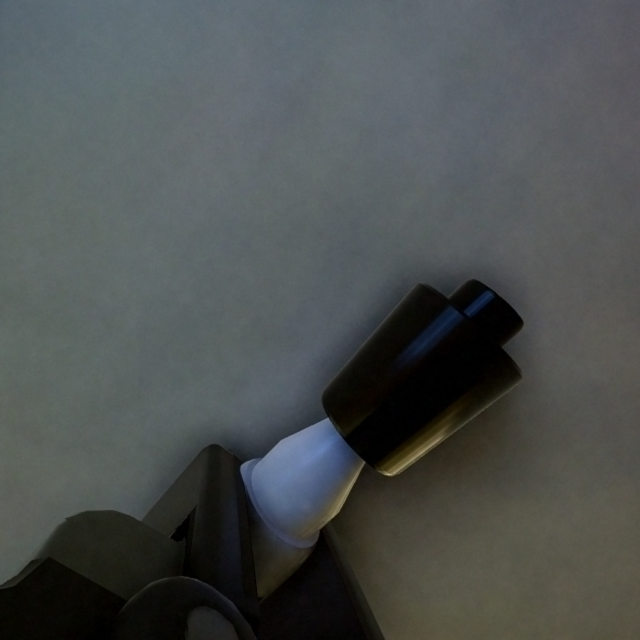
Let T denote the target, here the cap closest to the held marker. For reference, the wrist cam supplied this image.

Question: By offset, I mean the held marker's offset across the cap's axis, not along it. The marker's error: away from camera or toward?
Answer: Away from the camera.
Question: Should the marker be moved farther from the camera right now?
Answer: No
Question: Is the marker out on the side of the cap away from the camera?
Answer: Yes
